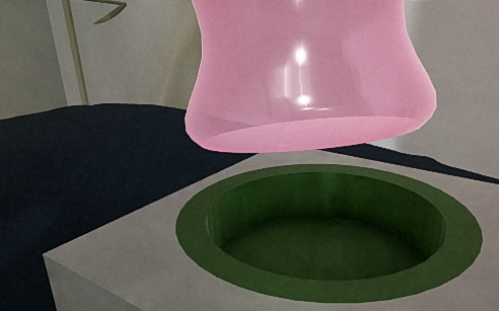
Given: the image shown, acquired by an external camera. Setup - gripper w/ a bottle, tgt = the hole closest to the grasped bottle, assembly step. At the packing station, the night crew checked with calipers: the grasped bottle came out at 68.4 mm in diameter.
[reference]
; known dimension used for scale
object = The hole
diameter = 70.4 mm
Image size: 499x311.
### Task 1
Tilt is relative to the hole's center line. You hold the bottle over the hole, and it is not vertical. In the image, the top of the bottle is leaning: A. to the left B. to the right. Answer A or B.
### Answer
A
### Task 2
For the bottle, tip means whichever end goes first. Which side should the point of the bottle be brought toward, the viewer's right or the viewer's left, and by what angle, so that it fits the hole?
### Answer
The viewer's left, 5°
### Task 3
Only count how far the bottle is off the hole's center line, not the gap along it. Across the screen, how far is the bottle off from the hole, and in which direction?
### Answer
4.6 mm to the left
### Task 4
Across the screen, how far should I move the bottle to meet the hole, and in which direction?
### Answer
4.6 mm to the right
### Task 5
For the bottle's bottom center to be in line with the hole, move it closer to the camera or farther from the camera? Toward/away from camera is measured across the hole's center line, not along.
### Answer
closer
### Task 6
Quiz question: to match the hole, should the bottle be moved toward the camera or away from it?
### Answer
Toward it
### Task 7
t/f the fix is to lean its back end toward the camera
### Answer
true
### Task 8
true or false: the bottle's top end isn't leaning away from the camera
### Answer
false
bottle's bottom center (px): (307, 131)
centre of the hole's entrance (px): (321, 214)
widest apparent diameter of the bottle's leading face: 234 px
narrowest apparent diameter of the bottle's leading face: 32 px
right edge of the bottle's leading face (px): (426, 120)
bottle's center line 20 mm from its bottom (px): (301, 59)
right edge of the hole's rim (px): (443, 217)
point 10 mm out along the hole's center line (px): (322, 183)
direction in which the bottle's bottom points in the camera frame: [0.11, 0.96, 0.26]
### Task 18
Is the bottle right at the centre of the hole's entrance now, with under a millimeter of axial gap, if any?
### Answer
no
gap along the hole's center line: 25.3 mm
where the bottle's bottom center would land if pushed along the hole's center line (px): (305, 210)
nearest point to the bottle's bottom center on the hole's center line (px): (323, 133)
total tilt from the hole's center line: 10°
